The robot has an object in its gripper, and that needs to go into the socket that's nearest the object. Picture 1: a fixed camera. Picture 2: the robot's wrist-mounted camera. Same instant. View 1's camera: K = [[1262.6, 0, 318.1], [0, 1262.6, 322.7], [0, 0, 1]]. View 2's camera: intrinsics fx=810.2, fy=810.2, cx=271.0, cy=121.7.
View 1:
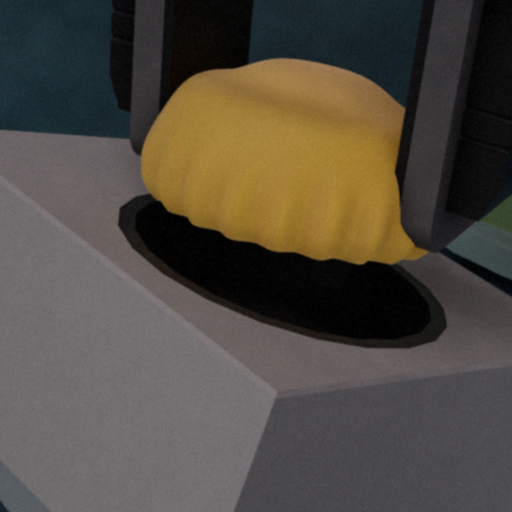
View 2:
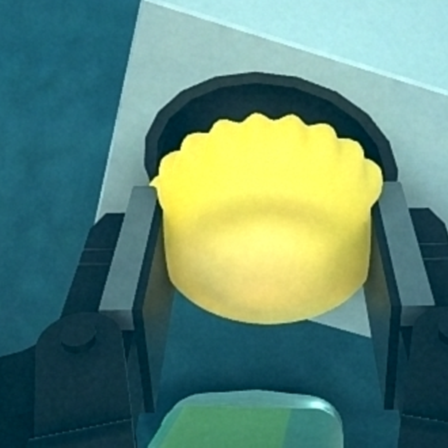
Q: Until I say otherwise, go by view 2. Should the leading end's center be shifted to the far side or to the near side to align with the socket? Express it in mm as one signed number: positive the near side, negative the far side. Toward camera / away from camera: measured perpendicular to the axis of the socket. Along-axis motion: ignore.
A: -2.1
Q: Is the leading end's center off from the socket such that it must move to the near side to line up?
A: no
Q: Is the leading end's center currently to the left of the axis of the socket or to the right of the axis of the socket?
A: right
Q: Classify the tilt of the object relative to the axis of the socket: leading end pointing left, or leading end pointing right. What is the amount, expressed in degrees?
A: left, 7.4°
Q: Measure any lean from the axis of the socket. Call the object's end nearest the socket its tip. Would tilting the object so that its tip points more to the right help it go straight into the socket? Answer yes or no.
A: yes
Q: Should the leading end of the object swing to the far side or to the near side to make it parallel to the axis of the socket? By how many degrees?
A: near side, 1.1°
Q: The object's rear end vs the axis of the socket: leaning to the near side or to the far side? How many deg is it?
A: near side, 1.1°
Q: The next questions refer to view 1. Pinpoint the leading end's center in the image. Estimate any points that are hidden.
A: (290, 217)
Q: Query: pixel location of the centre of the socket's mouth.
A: (285, 263)
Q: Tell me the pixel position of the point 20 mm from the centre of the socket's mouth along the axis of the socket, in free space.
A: (328, 143)
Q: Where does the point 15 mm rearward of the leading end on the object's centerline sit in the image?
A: (311, 120)
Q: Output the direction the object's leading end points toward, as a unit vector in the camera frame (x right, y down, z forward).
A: [-0.21, 0.93, 0.31]
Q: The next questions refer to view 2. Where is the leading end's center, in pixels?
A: (268, 194)
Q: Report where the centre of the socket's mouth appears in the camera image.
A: (268, 175)
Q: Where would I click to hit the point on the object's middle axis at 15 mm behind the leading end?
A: (268, 252)
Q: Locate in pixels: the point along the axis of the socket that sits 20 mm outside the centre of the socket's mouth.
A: (254, 248)
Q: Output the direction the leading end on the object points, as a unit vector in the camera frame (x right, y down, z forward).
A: [0.00, -0.64, 0.76]
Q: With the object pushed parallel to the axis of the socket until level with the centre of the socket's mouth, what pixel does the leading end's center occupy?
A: (273, 168)
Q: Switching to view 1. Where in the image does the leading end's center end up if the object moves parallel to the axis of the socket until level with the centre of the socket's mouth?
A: (274, 263)
